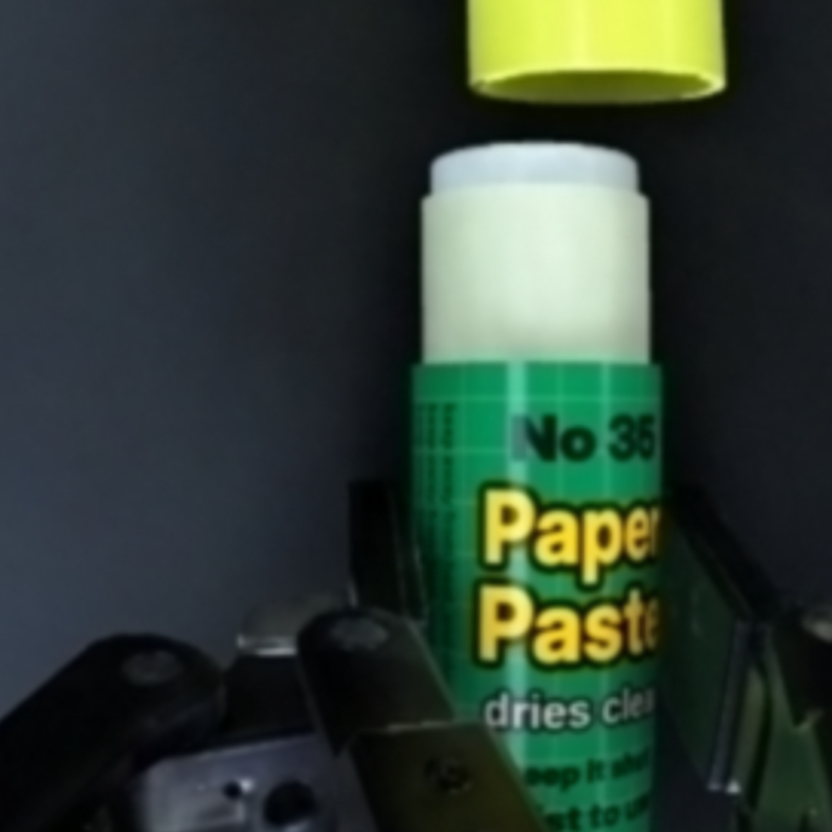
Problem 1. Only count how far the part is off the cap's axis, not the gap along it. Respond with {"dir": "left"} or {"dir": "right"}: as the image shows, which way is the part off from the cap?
{"dir": "left"}

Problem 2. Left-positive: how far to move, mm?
-7.8 mm

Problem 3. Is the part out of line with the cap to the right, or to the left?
left

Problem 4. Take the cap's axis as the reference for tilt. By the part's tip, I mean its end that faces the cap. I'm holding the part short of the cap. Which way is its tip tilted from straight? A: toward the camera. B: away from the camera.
B
